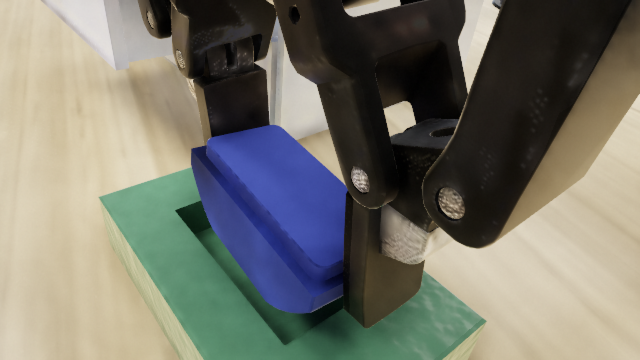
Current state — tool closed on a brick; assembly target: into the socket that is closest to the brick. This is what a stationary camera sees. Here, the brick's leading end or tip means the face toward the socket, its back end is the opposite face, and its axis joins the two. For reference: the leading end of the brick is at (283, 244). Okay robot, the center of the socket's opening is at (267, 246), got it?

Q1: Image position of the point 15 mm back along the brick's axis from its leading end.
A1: (290, 207)
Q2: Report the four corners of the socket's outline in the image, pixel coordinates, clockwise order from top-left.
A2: (174, 210), (255, 180), (373, 288), (284, 345)
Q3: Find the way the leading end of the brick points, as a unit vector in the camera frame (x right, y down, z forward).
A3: [-0.18, 0.79, 0.59]
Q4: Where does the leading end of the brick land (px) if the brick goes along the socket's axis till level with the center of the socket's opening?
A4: (282, 255)
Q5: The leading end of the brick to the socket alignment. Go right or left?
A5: Left
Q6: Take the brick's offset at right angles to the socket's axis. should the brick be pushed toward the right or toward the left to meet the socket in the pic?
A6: toward the left
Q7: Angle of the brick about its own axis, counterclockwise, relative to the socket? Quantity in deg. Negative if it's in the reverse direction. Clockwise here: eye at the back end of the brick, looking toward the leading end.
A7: -2
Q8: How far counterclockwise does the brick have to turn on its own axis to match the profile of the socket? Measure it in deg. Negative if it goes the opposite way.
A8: 2
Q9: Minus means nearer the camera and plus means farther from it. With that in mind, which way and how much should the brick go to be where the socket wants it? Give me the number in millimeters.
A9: +3 mm
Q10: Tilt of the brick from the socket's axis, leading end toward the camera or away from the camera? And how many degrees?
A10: 1° away
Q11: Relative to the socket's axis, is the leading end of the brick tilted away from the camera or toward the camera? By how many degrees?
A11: 1° away
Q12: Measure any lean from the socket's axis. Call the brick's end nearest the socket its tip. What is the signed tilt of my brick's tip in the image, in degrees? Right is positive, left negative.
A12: -5°
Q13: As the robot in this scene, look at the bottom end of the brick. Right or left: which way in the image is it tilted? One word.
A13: left
